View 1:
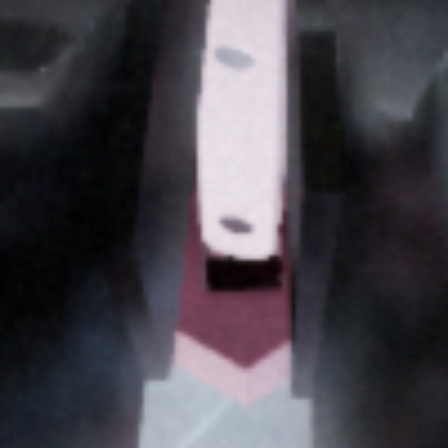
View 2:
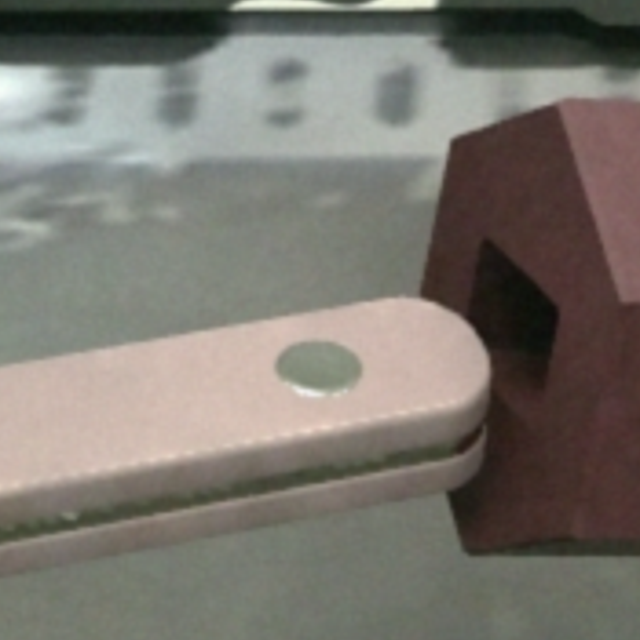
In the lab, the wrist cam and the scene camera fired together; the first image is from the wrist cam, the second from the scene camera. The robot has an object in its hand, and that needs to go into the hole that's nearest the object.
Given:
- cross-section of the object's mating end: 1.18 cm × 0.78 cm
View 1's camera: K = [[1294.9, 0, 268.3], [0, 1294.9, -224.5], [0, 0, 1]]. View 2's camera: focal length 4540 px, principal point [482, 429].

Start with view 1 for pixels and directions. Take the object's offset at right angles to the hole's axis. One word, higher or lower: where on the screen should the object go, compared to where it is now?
lower
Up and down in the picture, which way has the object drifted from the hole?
Up
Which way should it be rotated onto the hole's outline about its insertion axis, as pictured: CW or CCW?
CCW
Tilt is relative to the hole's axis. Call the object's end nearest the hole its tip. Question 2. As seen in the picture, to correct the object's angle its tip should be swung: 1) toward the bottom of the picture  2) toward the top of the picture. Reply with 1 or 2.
2
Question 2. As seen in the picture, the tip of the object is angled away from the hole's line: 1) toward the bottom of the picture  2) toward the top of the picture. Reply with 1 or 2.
1
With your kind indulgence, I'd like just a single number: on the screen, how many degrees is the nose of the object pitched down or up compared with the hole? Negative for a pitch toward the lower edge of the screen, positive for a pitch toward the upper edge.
-12°
